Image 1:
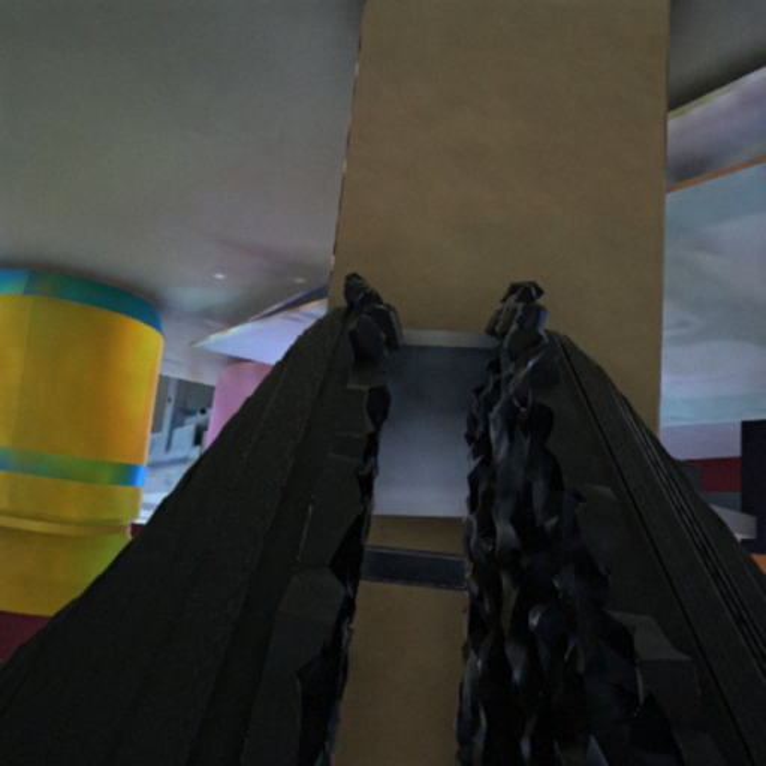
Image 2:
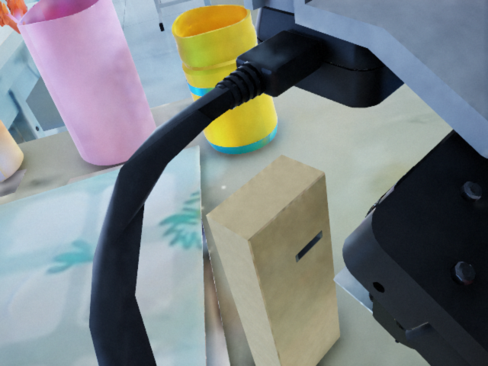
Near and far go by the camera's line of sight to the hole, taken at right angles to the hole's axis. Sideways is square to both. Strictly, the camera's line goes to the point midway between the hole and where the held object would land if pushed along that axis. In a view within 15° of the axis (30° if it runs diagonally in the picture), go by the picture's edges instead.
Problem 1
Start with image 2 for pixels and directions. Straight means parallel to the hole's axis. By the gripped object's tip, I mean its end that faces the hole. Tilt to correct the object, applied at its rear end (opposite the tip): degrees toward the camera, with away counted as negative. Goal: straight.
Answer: 15°

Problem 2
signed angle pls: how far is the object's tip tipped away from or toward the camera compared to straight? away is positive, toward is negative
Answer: -15°

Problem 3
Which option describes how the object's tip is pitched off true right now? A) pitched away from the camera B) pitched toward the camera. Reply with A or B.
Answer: B

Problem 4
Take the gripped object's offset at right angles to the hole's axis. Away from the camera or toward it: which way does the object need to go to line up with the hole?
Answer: toward

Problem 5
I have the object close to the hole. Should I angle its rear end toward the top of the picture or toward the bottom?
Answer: Top

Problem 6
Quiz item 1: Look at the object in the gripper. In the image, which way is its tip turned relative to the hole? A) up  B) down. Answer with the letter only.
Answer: A

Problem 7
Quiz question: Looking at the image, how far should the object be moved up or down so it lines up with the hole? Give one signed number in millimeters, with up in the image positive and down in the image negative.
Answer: +1.5 mm

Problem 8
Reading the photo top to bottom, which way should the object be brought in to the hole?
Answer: Toward the top
